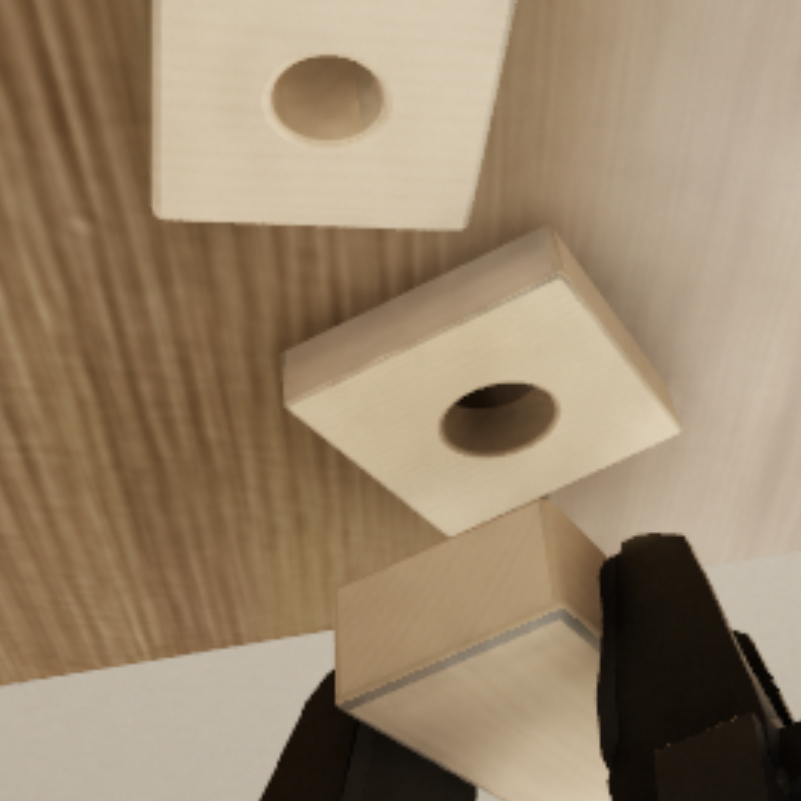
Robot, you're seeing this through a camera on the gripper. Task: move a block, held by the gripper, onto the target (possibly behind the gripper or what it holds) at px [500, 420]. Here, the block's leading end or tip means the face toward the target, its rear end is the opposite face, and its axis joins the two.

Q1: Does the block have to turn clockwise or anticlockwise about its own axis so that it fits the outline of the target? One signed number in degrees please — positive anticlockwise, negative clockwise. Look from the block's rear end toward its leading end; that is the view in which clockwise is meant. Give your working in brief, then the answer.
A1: Across its leading end, its midline runs from (459, 679) to (650, 594)
Matched to the target, that would run from (458, 679) to (651, 595)
So it's rolled about 1° anticlockwise
Final answer: -1
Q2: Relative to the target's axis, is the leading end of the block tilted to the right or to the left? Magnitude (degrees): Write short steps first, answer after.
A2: Leading end at (554, 637)
10 mm back along its center line: (566, 704)
If it were straight, that would be at (569, 706)
The difference has a component of 2.9 px to the left
At about 7.81 px/mm, that's 2.9 / 7.81 = 0.4 mm
Its rear end leans asin(0.4 / 10) = 2° that way, so its leading end points to the right
Final answer: right, 2 deg
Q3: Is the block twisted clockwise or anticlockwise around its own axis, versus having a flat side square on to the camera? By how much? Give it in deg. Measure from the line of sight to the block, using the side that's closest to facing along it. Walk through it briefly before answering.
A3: Across its leading end, its midline runs from (459, 679) to (650, 594)
Square to the camera, that would run from (444, 661) to (660, 614)
So it's rolled about 22° anticlockwise
Final answer: anticlockwise, 22 deg
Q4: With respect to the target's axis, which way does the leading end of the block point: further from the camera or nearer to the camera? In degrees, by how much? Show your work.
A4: Leading end at (554, 637)
10 mm back along its center line: (566, 704)
If it were straight, that would be at (569, 706)
The difference has a component of 2.1 px nearer to the camera
At about 3.21 px/mm, that's 2.1 / 3.21 = 0.7 mm
Its rear end leans asin(0.7 / 10) = 4° that way, so its leading end points further from the camera
Final answer: further, 4 deg
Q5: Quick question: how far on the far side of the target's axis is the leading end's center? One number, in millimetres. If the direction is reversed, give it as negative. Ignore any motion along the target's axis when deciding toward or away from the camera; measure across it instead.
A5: 5.1
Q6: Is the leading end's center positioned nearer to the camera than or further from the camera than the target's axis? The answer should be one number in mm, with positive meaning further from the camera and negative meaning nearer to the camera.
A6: 5.1
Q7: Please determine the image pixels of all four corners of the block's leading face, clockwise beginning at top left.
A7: (326, 585), (545, 485), (730, 678), (559, 752)
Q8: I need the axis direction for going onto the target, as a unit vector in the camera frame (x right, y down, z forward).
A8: [-0.28, -0.74, 0.62]
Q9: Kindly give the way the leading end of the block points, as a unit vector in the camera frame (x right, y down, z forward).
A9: [-0.24, -0.70, 0.67]
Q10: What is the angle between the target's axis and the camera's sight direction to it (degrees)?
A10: 53 deg
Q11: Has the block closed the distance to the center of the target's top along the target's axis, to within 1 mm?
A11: no
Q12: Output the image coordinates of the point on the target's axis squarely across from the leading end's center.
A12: (544, 621)
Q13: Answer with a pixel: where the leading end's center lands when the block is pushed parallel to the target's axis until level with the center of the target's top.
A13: (509, 439)
